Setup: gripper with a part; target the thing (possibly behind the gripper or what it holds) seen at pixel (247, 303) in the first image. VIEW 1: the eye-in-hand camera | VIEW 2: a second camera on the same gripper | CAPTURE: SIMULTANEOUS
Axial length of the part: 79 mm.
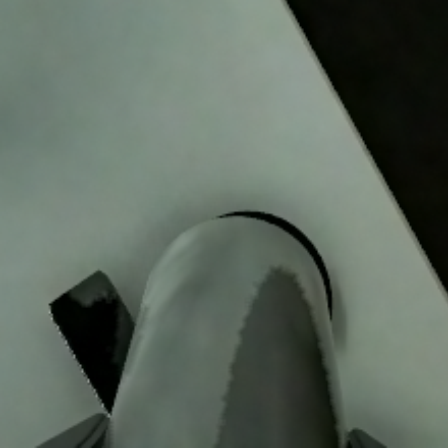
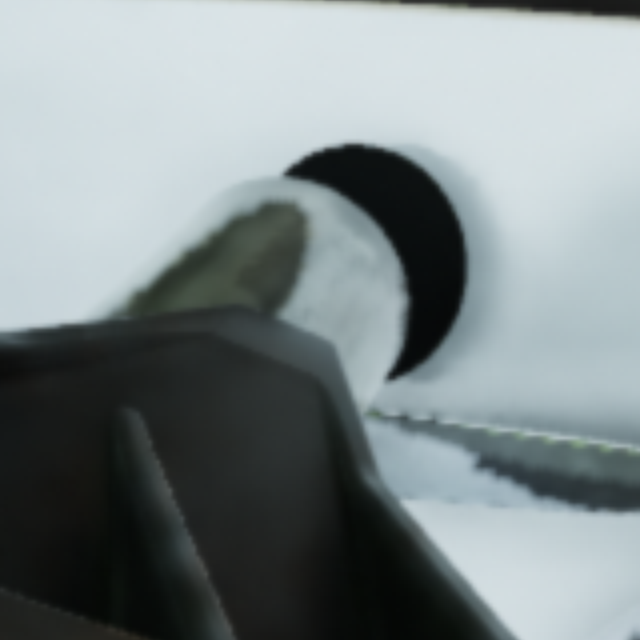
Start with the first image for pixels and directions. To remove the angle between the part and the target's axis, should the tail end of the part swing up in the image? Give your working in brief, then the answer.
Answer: Leading end at (235, 308)
30 mm back along its center line: (230, 394)
If it were straight, that would be at (271, 324)
The difference has a component of 70.3 px down in the image
At about 7.48 px/mm, that's 70.3 / 7.48 = 9.4 mm
Its tail end leans asin(9.4 / 30) = 18° that way, so its leading end points up in the image
Answer: Yes
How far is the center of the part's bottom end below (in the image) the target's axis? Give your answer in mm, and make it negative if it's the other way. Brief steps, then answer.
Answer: Leading end at (235, 308), target at (247, 303)
Gap along the axis ≈ 13.0 mm
Pushed straight on, it lands at (222, 303)
Its miss has a component of 0.5 px up in the image
Scale that way ≈ 5.81 px/mm
Offset = 0.5 / 5.81 = 0.1 mm
Answer: -0.1
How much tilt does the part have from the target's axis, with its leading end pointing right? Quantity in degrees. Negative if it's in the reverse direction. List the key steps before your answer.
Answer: Leading end at (235, 308)
30 mm back along its center line: (230, 394)
If it were straight, that would be at (271, 324)
The difference has a component of 38.1 px left
At about 6.68 px/mm, that's 38.1 / 6.68 = 5.7 mm
Its tail end leans asin(5.7 / 30) = 11° that way, so its leading end points right
Answer: 11
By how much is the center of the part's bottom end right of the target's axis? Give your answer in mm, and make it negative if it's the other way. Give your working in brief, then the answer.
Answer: Leading end at (235, 308), target at (247, 303)
Gap along the axis ≈ 13.0 mm
Pushed straight on, it lands at (222, 303)
Its miss has a component of 25.3 px left
Scale that way ≈ 5.29 px/mm
Offset = 25.3 / 5.29 = 4.8 mm
Answer: -4.8
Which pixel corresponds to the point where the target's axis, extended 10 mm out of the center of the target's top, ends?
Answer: (258, 307)
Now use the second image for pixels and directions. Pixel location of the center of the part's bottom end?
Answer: (287, 296)
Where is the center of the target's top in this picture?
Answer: (351, 265)
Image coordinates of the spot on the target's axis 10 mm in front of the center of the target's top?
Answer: (317, 266)
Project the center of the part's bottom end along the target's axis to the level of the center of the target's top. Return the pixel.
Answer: (331, 293)
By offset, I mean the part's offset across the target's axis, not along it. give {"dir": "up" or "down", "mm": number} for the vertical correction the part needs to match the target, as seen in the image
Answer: {"dir": "up", "mm": 3.7}
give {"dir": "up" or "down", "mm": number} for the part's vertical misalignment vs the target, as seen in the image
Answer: {"dir": "down", "mm": 3.7}
